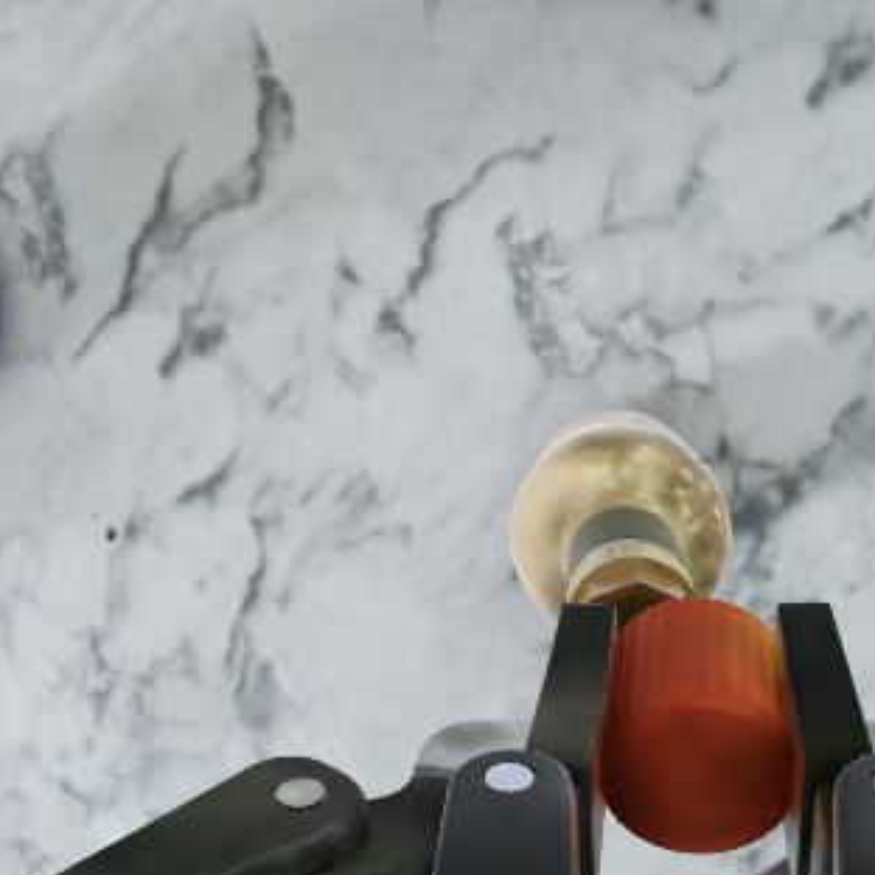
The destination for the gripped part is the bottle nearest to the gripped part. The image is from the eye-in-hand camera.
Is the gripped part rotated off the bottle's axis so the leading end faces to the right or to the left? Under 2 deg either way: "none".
right
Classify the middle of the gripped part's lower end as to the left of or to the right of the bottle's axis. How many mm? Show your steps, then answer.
Leading end at (698, 675), bottle at (637, 646)
Gap along the axis ≈ 16.2 mm
Pushed straight on, it lands at (687, 641)
Its miss has a component of 49.7 px to the right
Scale that way ≈ 7.1 px/mm
Offset = 49.7 / 7.1 = 7.0 mm
Answer: 7.0 mm right
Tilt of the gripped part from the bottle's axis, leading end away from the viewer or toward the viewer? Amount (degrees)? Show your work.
Leading end at (698, 675)
20 mm back along its center line: (697, 767)
If it were straight, that would be at (716, 728)
The difference has a component of 35.8 px away from the viewer
At about 8.21 px/mm, that's 35.8 / 8.21 = 4.4 mm
Its tail end leans asin(4.4 / 20) = 13° that way, so its leading end points toward the viewer
Answer: 13 deg toward
